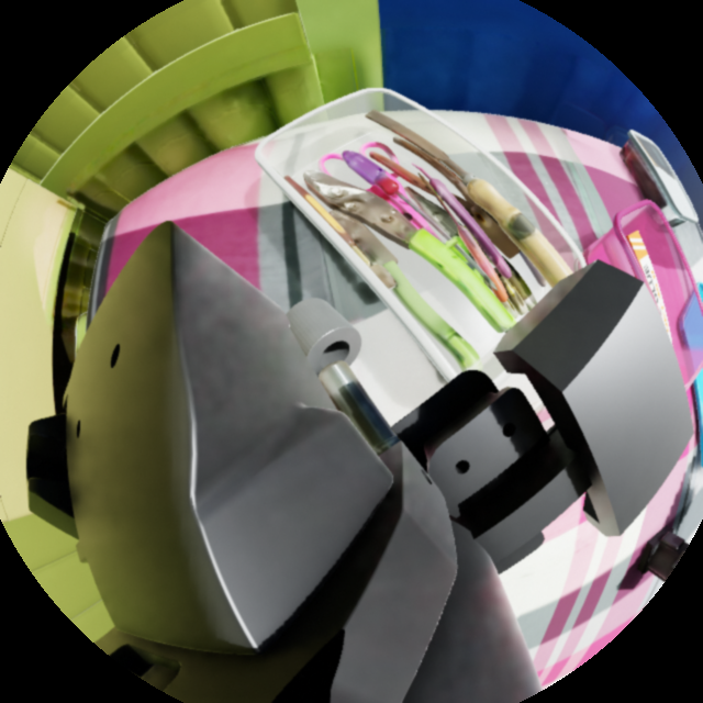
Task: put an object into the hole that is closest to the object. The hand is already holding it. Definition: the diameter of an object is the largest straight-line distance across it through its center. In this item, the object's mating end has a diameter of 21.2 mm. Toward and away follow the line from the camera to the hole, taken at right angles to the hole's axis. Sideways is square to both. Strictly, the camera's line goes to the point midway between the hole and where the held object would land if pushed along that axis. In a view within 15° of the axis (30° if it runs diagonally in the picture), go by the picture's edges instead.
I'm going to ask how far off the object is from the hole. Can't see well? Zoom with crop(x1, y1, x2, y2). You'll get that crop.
crop(270, 290, 440, 460)
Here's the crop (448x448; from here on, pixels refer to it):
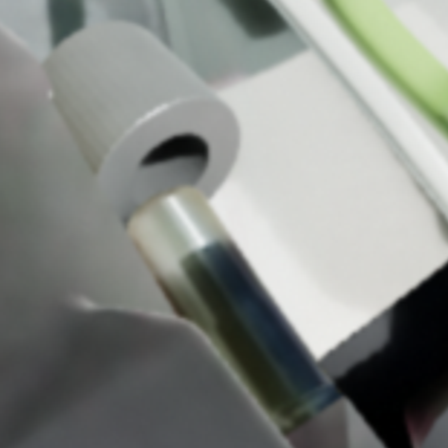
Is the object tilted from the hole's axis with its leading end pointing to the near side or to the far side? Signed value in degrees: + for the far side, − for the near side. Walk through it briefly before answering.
If it were straight, the object would be seen about 55° from end-on
It's seen about 61° from end-on
Its rear end leans 61 - 55 = 6° to the far side, so its leading end points to the near side
Answer: -6
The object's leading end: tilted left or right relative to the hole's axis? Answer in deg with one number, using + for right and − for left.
+7
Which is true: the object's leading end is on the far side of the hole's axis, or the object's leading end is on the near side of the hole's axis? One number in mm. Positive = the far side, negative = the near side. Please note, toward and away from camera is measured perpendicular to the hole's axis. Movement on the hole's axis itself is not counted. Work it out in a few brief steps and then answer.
Leading end at (163, 213), hole at (170, 172)
Gap along the axis ≈ 2.9 mm
Pushed straight in, it lands at (157, 205)
Its miss has a component of 16.5 px to the far side
Scale that way ≈ 2.46 px/mm
Offset = 16.5 / 2.46 = 6.7 mm
Answer: +6.7
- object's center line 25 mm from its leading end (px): (215, 295)
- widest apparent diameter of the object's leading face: 86 px
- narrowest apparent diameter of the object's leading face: 42 px
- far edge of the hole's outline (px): (187, 193)
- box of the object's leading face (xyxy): [124, 183, 201, 241]
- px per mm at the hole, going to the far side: 2.5
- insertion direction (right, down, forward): [-0.57, -0.59, 0.57]
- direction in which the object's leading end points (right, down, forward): [-0.50, -0.71, 0.50]
